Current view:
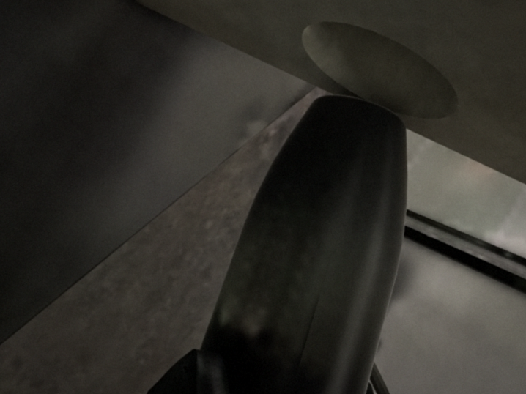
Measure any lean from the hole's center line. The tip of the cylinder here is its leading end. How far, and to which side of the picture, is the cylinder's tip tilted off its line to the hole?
10.9° to the left
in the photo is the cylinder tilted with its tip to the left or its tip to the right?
left
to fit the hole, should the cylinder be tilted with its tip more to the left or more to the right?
right
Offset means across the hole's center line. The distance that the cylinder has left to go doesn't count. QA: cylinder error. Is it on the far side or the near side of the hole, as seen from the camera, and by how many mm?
Far side, 17.9 mm
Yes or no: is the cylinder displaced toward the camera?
No
